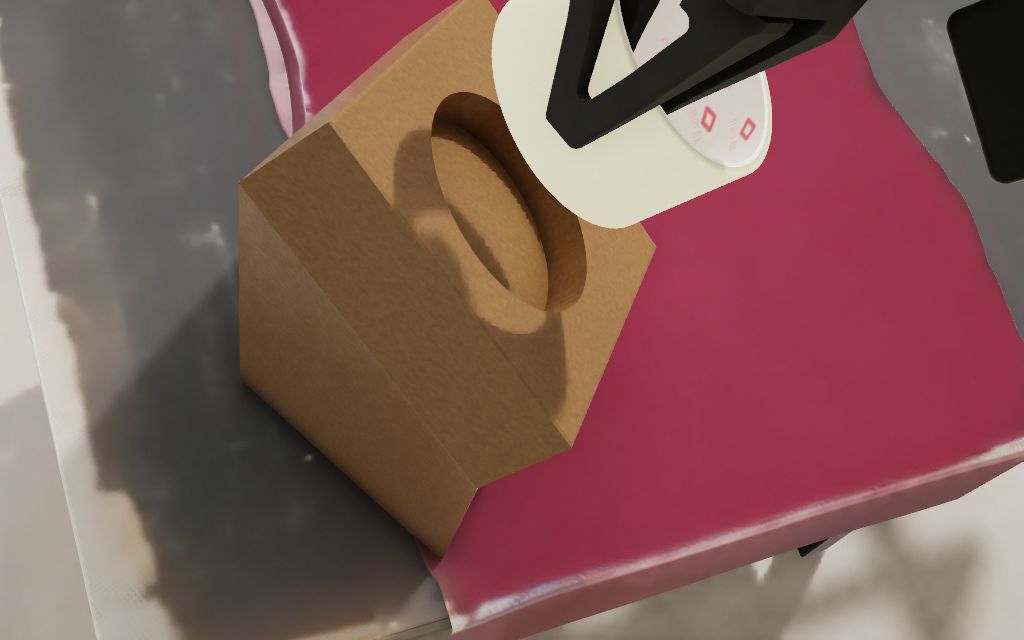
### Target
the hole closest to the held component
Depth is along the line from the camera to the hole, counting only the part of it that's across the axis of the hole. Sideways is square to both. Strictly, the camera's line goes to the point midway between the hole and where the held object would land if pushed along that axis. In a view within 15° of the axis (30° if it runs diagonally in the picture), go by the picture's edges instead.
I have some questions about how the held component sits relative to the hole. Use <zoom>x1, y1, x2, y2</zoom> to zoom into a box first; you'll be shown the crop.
<zoom>210, 0, 750, 540</zoom>
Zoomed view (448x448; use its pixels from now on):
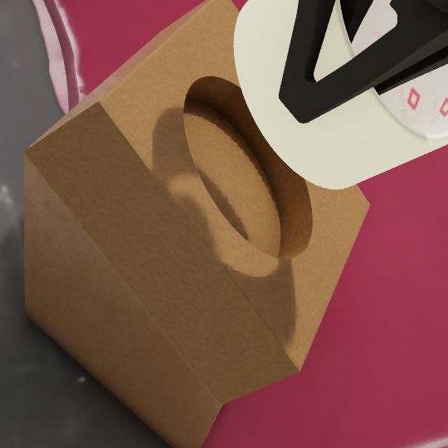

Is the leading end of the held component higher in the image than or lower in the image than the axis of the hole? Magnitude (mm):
Higher, 16.0 mm

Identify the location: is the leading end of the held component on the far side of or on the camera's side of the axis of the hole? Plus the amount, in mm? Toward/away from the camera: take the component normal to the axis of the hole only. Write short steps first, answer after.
Leading end at [306, 90], hole at [251, 166]
Gap along the axis ≈ 48.3 mm
Pushed straight in, it lands at [216, 144]
Its miss has a component of 19.9 px towards the camera
Scale that way ≈ 1.08 px/mm
Offset = 19.9 / 1.08 = 18.4 mm
Answer: Camera's side, 18.4 mm

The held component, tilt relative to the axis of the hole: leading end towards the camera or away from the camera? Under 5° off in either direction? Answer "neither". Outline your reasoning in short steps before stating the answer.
If it were straight, the held component would be seen about 67° from end-on
It's seen about 58° from end-on
Its back end leans 67 - 58 = 9° towards the camera, so its leading end points away from the camera
Answer: Away

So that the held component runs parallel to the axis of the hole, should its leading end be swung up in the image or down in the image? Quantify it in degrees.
Down, 3°

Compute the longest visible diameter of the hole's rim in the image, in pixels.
202 px

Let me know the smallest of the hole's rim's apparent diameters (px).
94 px
